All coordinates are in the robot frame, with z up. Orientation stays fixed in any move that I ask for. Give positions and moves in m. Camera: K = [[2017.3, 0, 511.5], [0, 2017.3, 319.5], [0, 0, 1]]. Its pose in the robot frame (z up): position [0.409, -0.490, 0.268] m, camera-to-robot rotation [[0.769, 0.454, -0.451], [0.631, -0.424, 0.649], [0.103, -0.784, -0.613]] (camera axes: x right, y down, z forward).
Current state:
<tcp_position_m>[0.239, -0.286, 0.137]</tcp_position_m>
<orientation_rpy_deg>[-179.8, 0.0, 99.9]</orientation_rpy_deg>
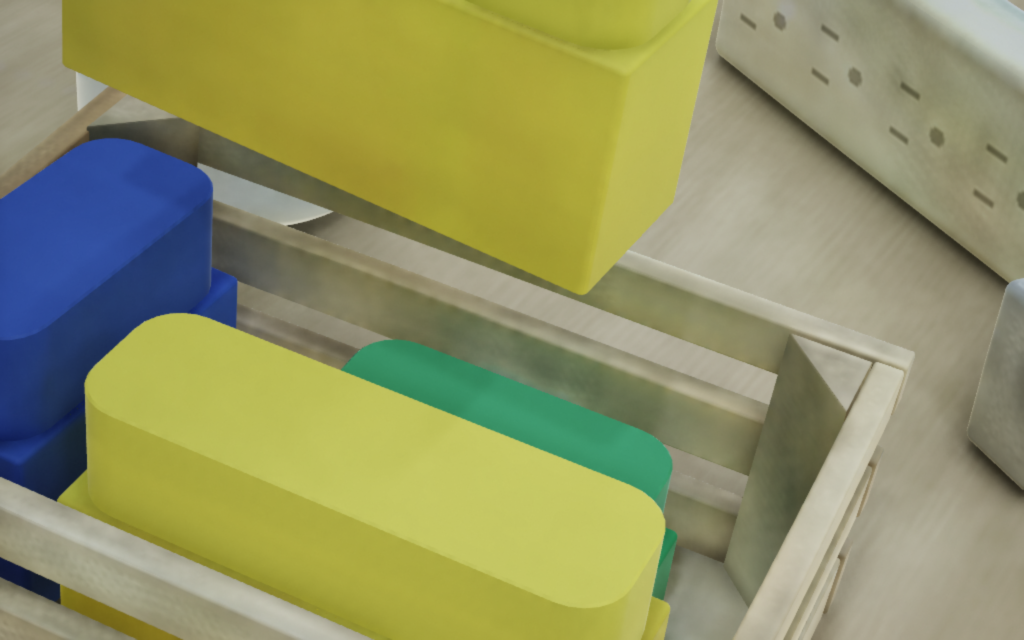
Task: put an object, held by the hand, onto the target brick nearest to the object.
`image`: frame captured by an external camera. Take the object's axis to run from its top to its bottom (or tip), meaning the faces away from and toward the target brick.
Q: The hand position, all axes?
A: [0.239, -0.286, 0.137]

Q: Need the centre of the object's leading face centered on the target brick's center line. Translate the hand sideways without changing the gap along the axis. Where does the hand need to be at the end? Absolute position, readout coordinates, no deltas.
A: [0.265, -0.277, 0.137]
